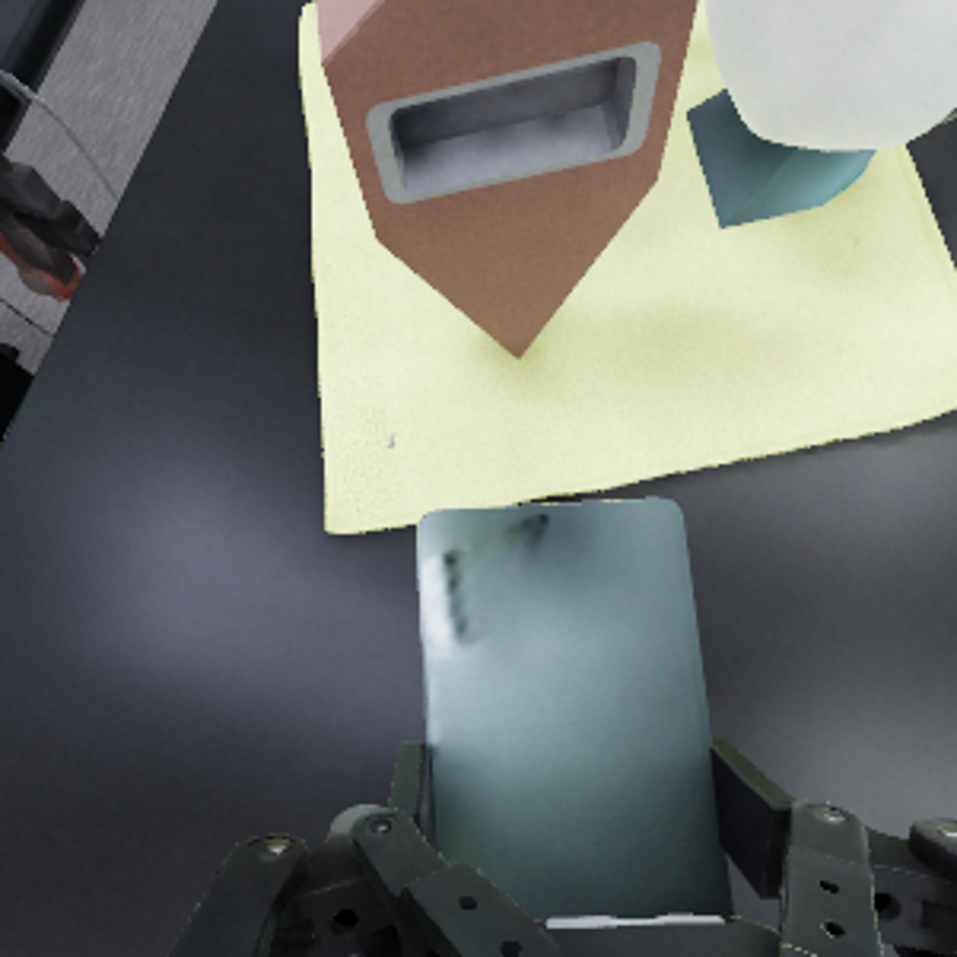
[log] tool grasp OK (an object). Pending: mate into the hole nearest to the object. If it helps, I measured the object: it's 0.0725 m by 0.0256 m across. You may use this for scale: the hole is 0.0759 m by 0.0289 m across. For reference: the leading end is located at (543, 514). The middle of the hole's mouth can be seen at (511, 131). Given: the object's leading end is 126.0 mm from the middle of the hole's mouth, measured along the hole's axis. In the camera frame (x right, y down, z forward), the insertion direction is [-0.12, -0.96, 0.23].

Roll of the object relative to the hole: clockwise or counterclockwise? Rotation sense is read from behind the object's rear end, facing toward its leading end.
clockwise

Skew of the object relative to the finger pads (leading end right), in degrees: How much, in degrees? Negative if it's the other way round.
-0.8

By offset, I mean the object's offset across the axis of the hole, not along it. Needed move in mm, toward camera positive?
8.4 mm

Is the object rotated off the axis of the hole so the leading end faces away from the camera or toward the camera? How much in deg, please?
toward, 3.1°

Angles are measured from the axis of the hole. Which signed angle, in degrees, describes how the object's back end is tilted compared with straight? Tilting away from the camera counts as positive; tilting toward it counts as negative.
+3.1°

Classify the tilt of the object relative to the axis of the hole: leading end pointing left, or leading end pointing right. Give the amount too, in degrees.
right, 4.5°

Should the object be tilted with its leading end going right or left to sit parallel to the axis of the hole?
left

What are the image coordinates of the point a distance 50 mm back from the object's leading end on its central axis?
(558, 689)

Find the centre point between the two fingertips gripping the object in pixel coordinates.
(559, 753)

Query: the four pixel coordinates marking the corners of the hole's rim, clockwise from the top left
(384, 111), (640, 52), (624, 149), (404, 196)

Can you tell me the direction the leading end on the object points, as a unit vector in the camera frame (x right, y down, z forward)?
[-0.06, -0.98, 0.16]

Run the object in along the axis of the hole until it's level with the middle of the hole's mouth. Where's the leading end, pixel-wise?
(484, 165)
